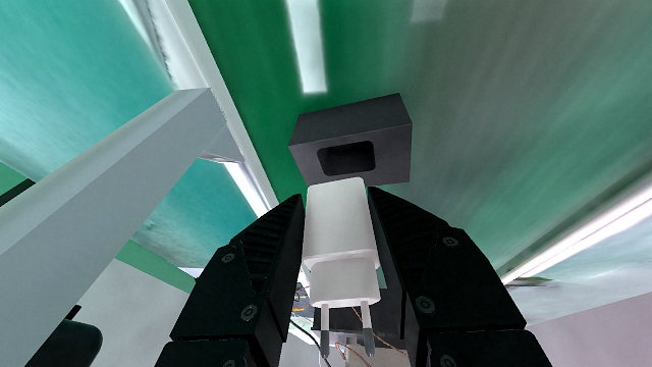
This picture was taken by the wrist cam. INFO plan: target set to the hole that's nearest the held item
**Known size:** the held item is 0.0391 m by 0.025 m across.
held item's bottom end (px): (337,192)
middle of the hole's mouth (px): (346,160)
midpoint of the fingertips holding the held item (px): (336,208)
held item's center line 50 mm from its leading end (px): (341,260)
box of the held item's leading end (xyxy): [305, 174, 366, 207]
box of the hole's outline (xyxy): [314, 139, 376, 176]
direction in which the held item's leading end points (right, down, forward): [-0.01, -0.71, 0.71]
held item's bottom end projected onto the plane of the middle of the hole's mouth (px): (338,162)
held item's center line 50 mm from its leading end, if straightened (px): (333,261)

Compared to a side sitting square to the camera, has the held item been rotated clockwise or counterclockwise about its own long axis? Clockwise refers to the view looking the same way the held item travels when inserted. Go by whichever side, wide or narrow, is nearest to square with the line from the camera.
counterclockwise

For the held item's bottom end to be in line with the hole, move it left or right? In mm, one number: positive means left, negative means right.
-6.3

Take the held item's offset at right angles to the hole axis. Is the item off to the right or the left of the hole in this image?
The left

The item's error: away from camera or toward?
Away from the camera.

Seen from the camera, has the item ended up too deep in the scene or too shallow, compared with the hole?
Too deep

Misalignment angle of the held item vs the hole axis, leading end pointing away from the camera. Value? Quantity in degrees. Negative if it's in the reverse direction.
1

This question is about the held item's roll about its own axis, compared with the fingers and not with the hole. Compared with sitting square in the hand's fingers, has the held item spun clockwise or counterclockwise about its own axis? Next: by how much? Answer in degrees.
counterclockwise, 7°

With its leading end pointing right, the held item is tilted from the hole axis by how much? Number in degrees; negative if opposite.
-5

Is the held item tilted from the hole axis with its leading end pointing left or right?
left

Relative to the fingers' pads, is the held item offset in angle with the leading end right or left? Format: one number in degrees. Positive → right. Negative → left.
0
